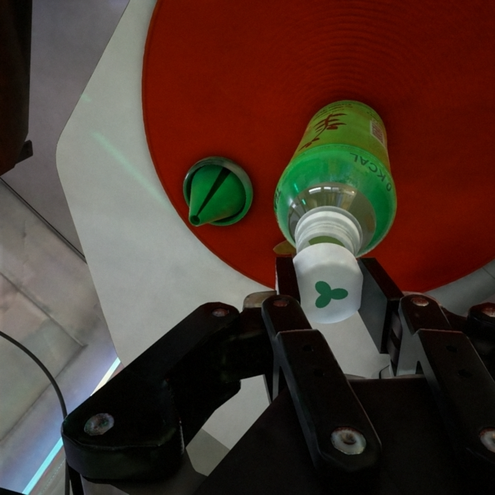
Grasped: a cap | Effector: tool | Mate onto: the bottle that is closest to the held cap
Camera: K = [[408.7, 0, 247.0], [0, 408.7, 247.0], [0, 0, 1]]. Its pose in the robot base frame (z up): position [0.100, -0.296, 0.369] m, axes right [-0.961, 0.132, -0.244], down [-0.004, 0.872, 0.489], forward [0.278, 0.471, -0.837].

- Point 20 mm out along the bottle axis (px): (320, 281)
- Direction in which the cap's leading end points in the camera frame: [0.01, -0.45, 0.89]
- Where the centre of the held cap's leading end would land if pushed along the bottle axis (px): (325, 259)

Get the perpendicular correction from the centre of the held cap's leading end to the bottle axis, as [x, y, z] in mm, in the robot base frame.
[0.1, -1.6, 0.0]

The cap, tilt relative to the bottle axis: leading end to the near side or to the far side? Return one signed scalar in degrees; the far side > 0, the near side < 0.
4.1

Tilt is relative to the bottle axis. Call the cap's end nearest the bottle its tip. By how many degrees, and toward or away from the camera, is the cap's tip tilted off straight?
4.1 degrees, away from the camera.

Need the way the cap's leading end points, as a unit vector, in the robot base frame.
[0.24, 0.03, -0.97]
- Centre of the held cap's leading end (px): (322, 273)
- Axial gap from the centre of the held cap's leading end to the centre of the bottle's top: 11.5 mm

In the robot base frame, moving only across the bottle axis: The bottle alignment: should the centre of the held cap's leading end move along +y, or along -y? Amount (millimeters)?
1.6 mm -y
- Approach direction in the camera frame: [0.24, -0.49, 0.84]
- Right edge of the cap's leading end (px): (357, 275)
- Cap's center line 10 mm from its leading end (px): (326, 285)

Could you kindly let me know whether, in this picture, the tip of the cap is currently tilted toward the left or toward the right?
The tip is tilted toward the left.

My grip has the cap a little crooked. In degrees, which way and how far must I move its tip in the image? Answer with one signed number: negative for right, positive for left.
-13.1°
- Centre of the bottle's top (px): (324, 256)
